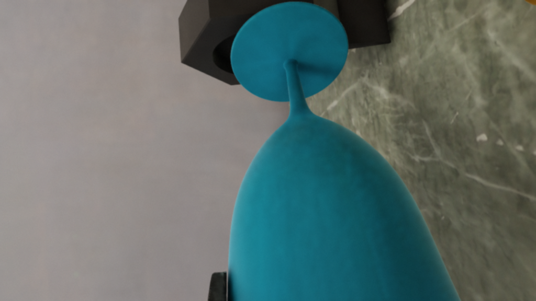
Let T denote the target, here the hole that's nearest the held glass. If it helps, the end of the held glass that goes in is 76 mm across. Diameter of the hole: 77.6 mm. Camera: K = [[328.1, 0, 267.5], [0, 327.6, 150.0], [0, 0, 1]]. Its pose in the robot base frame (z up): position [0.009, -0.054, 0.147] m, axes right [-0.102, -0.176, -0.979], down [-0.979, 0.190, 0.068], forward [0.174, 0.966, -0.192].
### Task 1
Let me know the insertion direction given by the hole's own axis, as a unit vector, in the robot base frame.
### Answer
[1.00, 0.00, 0.00]

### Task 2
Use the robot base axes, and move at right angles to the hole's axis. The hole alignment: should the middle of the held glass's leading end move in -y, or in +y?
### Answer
+y

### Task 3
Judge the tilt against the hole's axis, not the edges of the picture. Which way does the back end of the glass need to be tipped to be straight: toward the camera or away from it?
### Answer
The back end needs to be tipped away from the camera.

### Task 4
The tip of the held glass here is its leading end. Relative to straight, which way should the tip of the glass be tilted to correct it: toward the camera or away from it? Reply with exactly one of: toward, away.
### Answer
toward

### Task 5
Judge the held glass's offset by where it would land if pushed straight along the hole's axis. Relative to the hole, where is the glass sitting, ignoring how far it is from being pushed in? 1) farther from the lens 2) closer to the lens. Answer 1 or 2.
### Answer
2

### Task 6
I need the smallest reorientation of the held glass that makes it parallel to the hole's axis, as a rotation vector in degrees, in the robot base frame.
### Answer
[0, -5, -27]

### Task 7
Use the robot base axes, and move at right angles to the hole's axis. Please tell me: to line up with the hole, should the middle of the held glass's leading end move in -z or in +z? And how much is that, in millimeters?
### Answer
+z, 9.0 mm

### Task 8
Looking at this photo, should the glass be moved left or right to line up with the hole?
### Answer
It should be moved left.

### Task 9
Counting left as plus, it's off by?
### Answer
-17.7 mm

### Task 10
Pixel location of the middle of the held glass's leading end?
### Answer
(289, 57)

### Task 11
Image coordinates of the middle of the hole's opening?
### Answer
(263, 55)

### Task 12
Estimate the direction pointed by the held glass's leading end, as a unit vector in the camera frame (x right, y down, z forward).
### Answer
[-0.08, -0.79, 0.61]

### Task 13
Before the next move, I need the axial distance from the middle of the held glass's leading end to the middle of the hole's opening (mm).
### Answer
19.6 mm

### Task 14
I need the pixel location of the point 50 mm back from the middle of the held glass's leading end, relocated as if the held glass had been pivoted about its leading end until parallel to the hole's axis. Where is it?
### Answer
(298, 131)

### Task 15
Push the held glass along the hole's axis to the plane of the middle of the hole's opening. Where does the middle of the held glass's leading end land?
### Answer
(285, 29)

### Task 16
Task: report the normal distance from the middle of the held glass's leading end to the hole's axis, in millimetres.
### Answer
37.0 mm

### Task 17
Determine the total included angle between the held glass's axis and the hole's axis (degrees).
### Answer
28°
